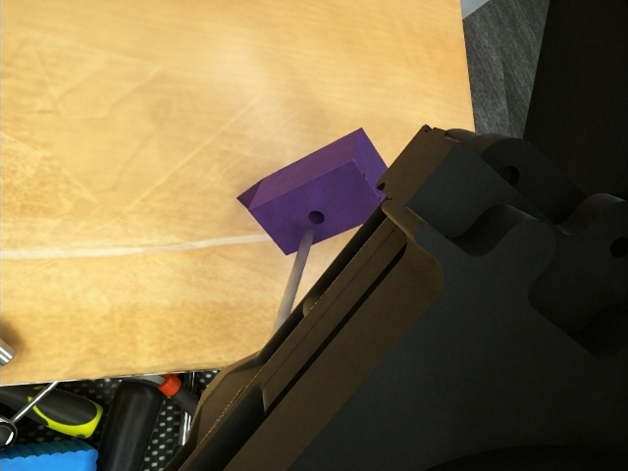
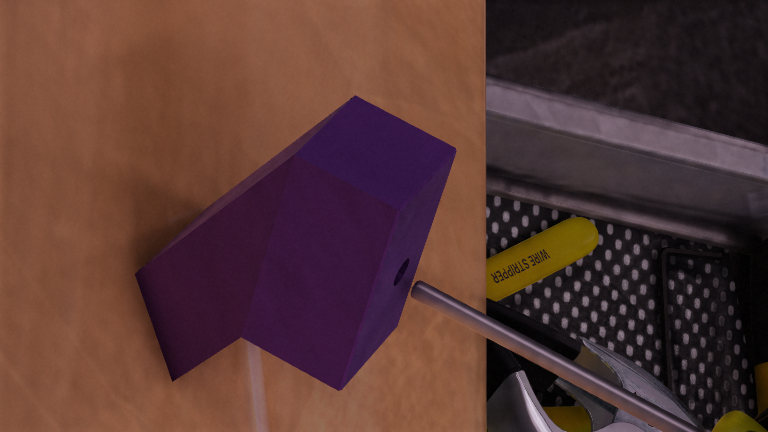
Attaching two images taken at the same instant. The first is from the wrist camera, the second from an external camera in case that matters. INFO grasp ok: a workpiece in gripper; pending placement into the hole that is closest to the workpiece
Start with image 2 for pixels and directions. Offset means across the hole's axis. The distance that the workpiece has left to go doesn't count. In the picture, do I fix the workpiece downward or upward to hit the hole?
Fix it upward in the picture.

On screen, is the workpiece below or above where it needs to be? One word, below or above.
below

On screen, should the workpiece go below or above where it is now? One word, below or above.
above

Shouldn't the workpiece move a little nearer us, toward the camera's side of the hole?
Yes

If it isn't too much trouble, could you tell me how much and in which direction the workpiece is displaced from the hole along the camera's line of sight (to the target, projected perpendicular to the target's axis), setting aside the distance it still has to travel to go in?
6.6 mm away from the camera

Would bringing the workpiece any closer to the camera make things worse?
No
